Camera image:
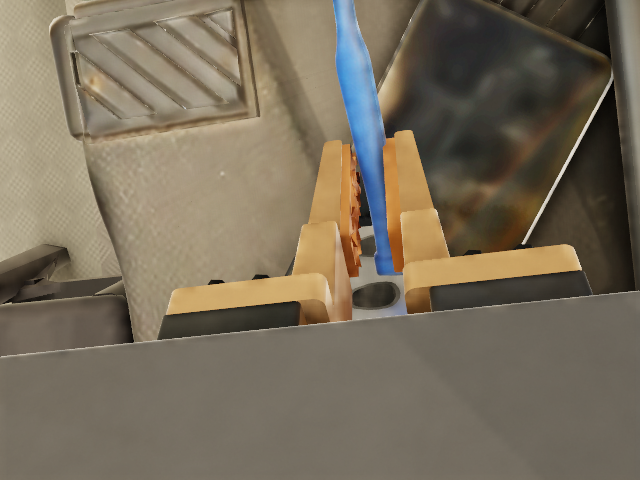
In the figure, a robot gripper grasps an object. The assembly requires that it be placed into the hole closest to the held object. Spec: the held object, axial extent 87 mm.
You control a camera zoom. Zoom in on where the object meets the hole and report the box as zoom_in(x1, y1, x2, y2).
zoom_in(320, 200, 470, 350)
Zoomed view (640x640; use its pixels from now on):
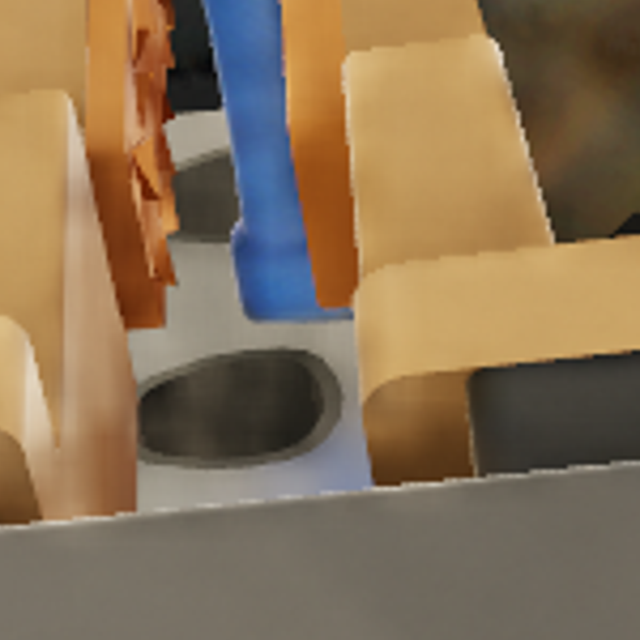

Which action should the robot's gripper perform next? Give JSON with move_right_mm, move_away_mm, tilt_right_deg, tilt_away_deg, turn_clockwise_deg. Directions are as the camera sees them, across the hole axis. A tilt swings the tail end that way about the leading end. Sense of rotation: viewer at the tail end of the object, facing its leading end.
{"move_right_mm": -6.3, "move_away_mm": -1.8, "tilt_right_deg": 1, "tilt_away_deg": 5, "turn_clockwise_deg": 0}
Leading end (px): (307, 320)
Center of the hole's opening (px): (227, 408)
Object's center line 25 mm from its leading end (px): (254, 36)
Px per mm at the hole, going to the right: 15.0
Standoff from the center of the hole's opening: 4.8 mm
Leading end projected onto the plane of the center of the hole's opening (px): (316, 374)
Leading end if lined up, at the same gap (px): (216, 354)
